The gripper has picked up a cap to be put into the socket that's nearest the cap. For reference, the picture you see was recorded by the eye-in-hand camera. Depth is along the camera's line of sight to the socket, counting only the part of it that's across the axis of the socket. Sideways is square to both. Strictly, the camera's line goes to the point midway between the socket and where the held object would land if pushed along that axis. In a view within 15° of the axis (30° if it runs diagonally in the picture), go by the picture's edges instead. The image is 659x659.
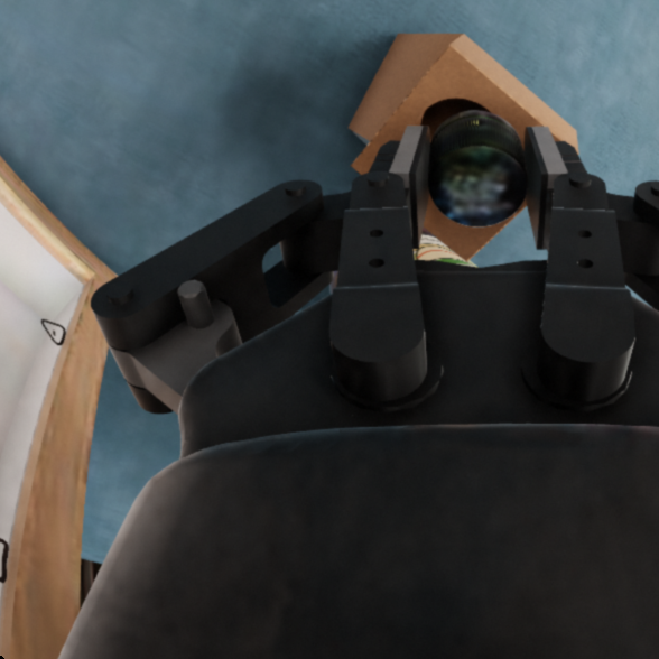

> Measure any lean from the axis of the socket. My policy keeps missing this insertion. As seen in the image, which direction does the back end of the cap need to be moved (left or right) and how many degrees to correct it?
Left, 14.4 degrees

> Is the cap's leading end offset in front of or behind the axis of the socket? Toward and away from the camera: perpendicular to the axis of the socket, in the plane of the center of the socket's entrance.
in front

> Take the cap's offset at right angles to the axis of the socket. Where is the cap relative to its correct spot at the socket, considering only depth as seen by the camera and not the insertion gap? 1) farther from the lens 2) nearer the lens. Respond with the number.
2

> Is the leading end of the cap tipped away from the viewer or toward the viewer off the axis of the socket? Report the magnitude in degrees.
toward, 7.2°

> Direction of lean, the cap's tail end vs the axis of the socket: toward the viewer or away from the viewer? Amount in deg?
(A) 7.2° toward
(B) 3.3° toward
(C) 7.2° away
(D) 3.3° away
C
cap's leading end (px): (476, 150)
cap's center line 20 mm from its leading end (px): (478, 188)
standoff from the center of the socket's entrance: 6.9 mm
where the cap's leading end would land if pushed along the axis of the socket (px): (479, 143)
